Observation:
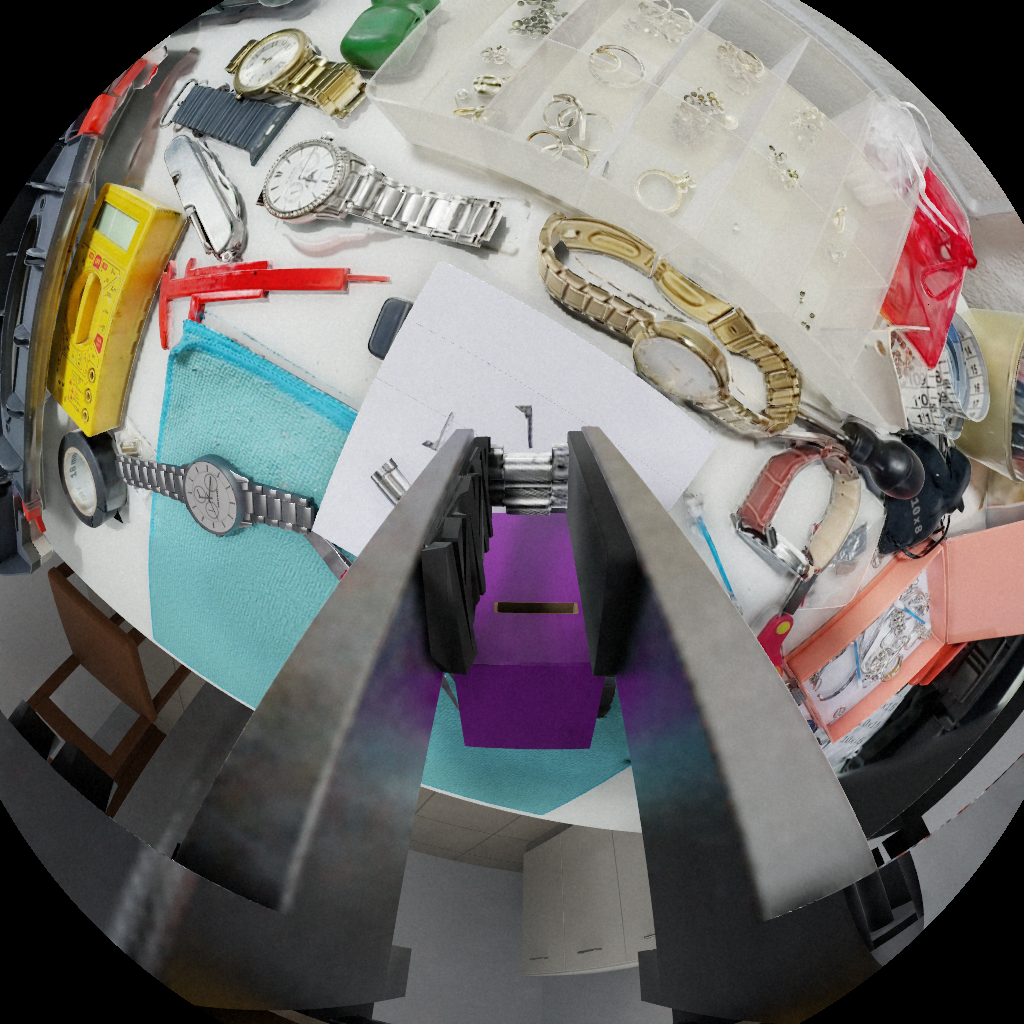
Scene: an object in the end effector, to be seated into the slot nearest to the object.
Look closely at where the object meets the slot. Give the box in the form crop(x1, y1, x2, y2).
crop(390, 370, 660, 640)
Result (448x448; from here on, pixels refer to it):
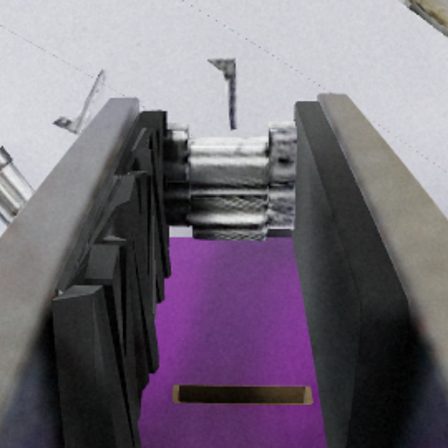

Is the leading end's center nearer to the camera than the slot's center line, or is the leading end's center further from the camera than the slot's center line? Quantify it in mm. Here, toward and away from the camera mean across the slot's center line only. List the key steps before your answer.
Leading end at [230, 238], slot at [242, 394]
Gap along the axis ≈ 24.0 mm
Pushed straight in, it lands at [228, 387]
Its miss has a component of 7.5 px further from the camera
Scale that way ≈ 3.98 px/mm
Offset = 7.5 / 3.98 = 1.9 mm
Final answer: further, 1.9 mm

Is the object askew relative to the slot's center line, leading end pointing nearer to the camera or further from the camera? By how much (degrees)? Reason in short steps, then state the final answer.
If it were straight, the object would be seen about 67° from end-on
It's seen about 61° from end-on
Its tail end leans 67 - 61 = 6° nearer to the camera, so its leading end points further from the camera
Final answer: further, 6°

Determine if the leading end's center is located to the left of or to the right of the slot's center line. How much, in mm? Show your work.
Leading end at [230, 238], slot at [242, 394]
Gap along the axis ≈ 24.0 mm
Pushed straight in, it lands at [228, 387]
Its miss has a component of 14.2 px to the left
Scale that way ≈ 6.8 px/mm
Offset = 14.2 / 6.8 = 2.1 mm
Final answer: left, 2.1 mm

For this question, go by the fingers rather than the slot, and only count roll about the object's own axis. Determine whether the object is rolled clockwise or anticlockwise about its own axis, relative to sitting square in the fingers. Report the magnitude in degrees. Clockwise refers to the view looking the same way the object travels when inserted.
clockwise, 1°
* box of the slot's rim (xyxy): [176, 385, 307, 403]
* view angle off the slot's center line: 54°
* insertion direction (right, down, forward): [0.01, 0.92, 0.39]
